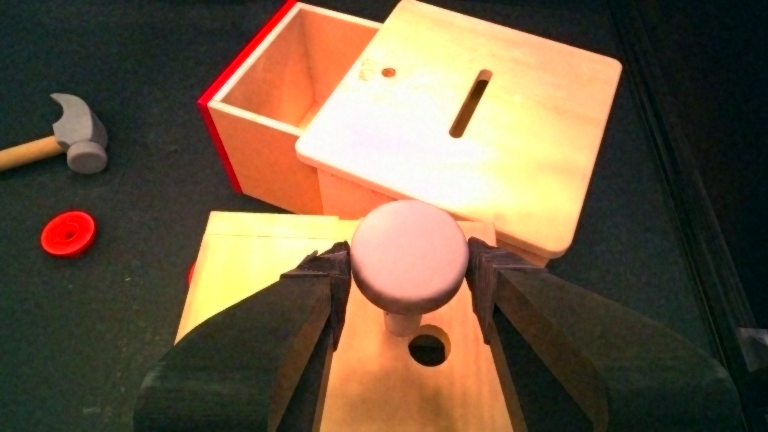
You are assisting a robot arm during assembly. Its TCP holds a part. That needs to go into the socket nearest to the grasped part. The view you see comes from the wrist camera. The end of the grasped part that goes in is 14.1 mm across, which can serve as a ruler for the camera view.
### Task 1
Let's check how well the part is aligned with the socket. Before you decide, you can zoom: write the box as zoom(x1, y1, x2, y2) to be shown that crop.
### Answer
zoom(330, 260, 480, 410)
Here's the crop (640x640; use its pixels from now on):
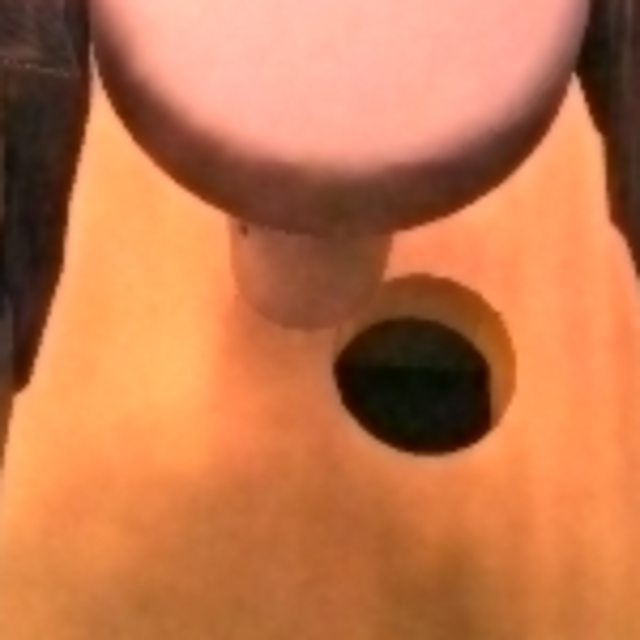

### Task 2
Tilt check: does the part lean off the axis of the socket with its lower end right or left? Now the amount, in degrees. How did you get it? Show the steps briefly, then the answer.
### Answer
Lower end at (307,256)
30 mm back along its center line: (323,108)
If it were straight, that would be at (327,113)
The difference has a component of 5.1 px left
At about 13.21 px/mm, that's 5.1 / 13.21 = 0.4 mm
Its back end leans asin(0.4 / 30) = 1° that way, so its lower end points right
Answer: 1° right

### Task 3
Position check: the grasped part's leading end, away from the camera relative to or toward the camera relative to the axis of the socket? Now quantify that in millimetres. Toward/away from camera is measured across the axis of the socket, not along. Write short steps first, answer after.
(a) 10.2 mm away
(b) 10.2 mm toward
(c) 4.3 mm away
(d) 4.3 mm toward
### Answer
Lower end at (307,256), socket at (425,362)
Gap along the axis ≈ 7.2 mm
Pushed straight in, it lands at (303,285)
Its miss has a component of 46.6 px away from the camera
Scale that way ≈ 10.75 px/mm
Offset = 46.6 / 10.75 = 4.3 mm
Answer: c

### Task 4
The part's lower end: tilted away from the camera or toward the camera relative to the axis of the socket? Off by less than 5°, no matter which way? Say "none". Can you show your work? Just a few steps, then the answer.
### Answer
If it were straight, the part would be seen about 21° from end-on
It's seen about 22° from end-on
Its back end leans 22 - 21 = 1° away from the camera, so its lower end points toward the camera
Answer: none

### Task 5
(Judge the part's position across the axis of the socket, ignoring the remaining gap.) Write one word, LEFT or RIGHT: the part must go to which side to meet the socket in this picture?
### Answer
RIGHT

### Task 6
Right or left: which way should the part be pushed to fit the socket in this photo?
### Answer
It should be pushed to the right.
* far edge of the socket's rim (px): (442,276)
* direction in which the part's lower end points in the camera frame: [-0.01, 0.55, 0.83]
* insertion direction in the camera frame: [-0.02, 0.54, 0.84]
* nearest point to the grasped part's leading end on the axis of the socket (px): (433,336)
